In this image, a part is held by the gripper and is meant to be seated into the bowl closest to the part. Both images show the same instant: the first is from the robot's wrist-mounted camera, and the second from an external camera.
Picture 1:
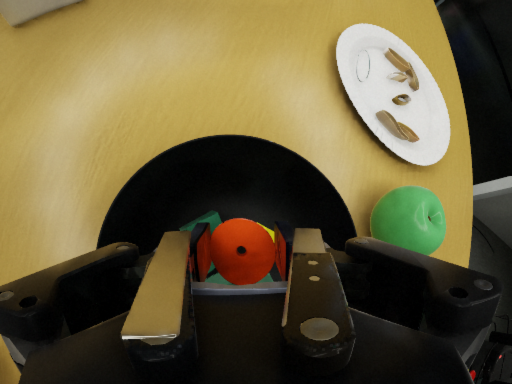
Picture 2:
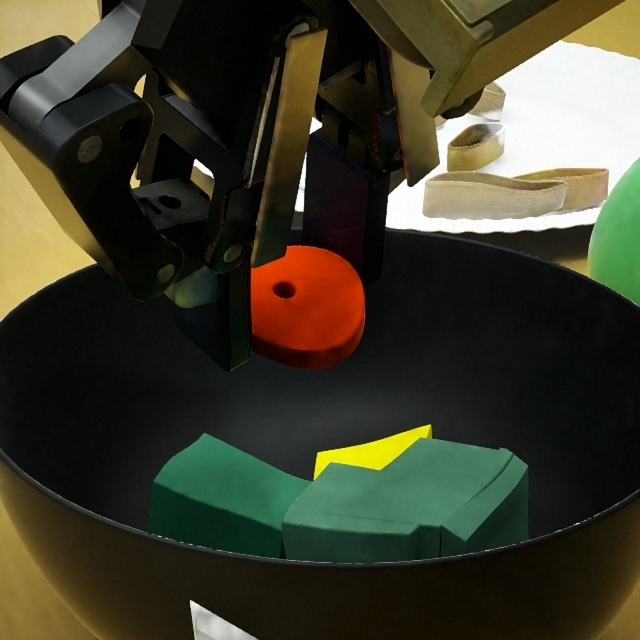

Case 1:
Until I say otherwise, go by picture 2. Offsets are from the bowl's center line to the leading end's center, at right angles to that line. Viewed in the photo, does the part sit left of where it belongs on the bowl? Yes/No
Yes
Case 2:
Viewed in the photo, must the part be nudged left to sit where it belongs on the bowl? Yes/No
No
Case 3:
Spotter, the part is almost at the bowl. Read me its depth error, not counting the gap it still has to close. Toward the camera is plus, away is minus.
-11.0 mm
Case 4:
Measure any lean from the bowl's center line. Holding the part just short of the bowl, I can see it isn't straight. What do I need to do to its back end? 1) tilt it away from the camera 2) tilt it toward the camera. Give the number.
1
